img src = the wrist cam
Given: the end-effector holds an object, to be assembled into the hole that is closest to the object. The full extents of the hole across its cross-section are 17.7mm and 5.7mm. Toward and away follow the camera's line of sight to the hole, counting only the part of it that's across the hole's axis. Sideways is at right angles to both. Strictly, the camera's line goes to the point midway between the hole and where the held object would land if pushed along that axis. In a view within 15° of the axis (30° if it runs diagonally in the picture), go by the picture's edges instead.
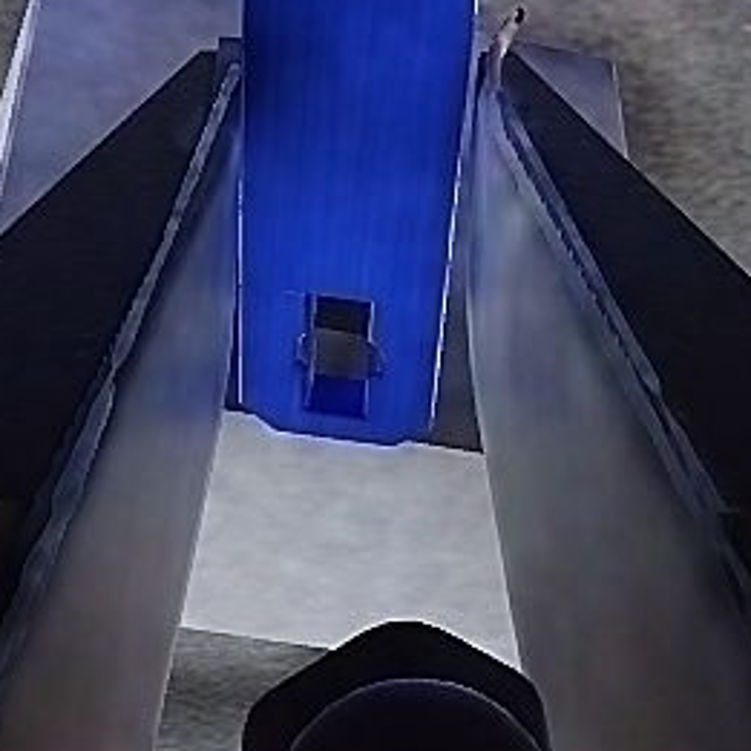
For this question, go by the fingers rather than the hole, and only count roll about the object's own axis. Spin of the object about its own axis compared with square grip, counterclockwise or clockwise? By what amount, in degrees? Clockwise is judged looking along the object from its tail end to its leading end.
clockwise, 8°

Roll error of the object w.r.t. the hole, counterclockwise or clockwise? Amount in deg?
clockwise, 8°

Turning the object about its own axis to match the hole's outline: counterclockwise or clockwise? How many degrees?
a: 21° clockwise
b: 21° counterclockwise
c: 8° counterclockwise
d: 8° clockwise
c

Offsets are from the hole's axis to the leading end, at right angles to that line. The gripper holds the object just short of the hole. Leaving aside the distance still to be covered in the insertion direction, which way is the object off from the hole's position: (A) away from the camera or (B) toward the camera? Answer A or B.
B

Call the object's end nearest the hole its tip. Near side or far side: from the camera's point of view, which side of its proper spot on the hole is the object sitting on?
Near side

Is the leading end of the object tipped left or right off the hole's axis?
right

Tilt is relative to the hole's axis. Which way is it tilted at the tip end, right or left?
right
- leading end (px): (337, 419)
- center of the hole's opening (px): (323, 301)
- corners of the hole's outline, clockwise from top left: (233, 258), (413, 292), (414, 344), (229, 311)
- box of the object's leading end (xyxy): [256, 388, 416, 452]
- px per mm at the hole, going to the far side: 8.8
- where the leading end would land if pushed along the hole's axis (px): (316, 460)
